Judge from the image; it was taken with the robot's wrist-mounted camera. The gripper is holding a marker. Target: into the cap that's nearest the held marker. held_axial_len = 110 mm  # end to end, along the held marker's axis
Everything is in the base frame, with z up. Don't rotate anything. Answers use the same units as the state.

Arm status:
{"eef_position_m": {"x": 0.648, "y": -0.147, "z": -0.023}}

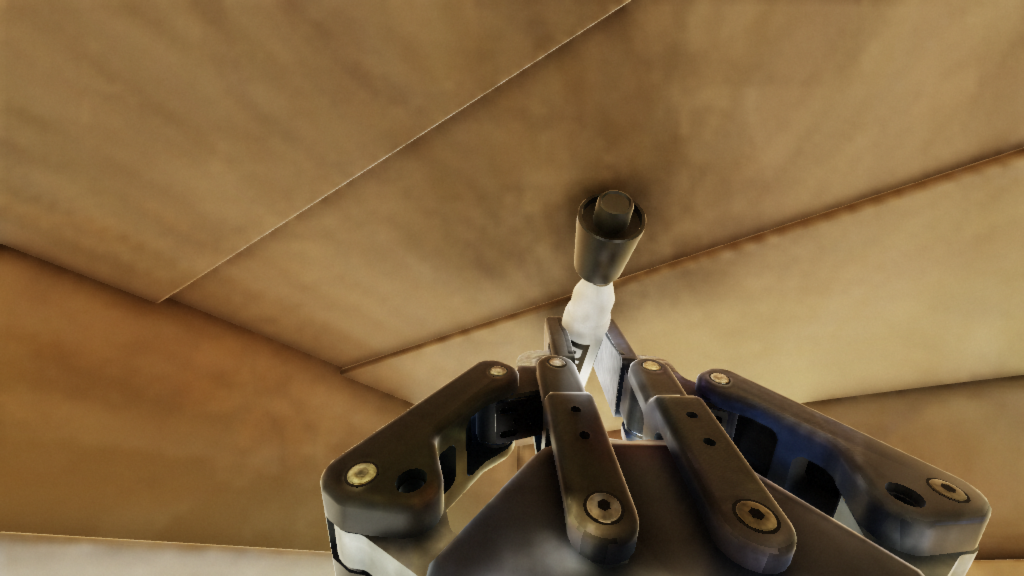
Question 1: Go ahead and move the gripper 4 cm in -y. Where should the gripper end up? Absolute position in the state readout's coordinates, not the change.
{"x": 0.648, "y": -0.187, "z": -0.023}
